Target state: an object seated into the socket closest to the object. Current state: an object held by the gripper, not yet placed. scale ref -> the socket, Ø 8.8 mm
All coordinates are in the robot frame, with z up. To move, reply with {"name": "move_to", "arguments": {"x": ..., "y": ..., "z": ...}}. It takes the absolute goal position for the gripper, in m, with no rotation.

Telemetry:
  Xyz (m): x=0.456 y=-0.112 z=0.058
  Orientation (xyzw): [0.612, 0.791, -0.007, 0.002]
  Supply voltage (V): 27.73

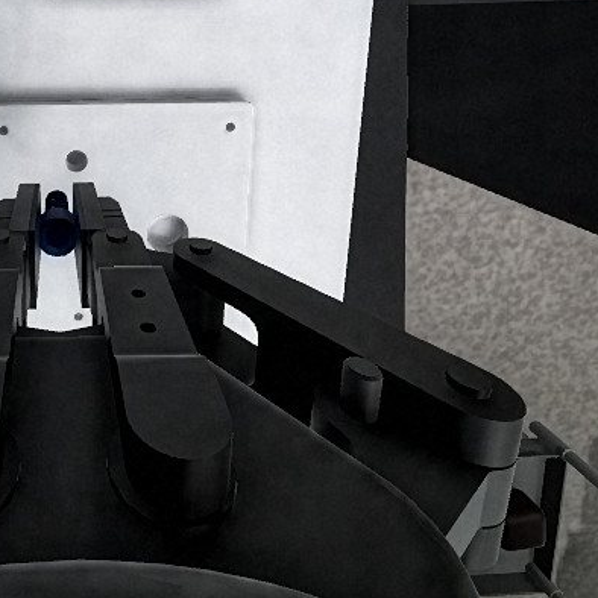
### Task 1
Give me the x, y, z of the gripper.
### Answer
x=0.456 y=-0.112 z=0.058
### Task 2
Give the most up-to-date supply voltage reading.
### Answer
27.73 V
